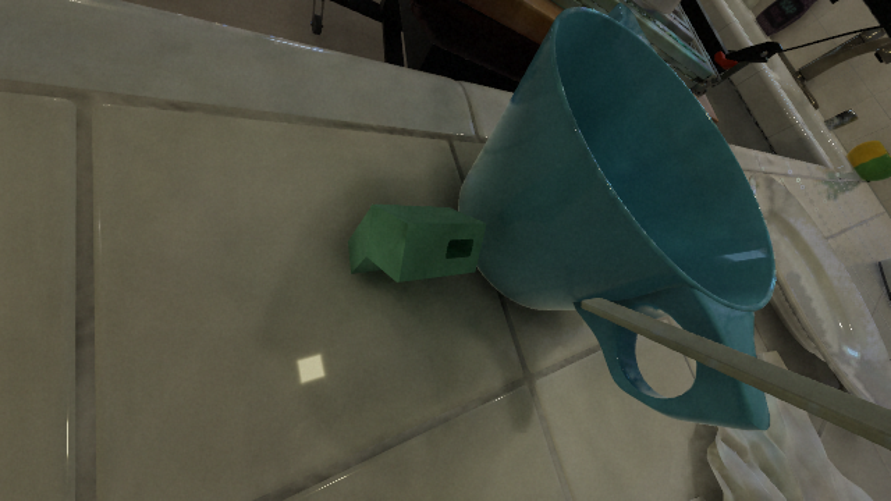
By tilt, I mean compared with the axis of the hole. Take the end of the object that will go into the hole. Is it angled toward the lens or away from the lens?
Away from the lens
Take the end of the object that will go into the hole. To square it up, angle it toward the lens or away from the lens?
Toward the lens
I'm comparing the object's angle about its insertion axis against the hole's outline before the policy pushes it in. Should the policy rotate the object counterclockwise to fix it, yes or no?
No.
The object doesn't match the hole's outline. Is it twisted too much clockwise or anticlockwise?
anticlockwise
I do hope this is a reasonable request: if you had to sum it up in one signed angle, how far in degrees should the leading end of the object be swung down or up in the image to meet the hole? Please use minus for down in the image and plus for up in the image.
+2°
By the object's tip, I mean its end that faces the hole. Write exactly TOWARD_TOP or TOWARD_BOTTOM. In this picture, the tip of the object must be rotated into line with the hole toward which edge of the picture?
TOWARD_TOP
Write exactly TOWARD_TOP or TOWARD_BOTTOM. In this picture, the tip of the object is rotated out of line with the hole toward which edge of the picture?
TOWARD_BOTTOM
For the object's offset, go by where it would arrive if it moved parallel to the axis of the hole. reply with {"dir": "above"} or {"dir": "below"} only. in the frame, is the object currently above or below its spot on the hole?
{"dir": "above"}
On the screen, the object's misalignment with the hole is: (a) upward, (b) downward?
(a) upward
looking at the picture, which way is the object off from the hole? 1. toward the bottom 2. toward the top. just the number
2
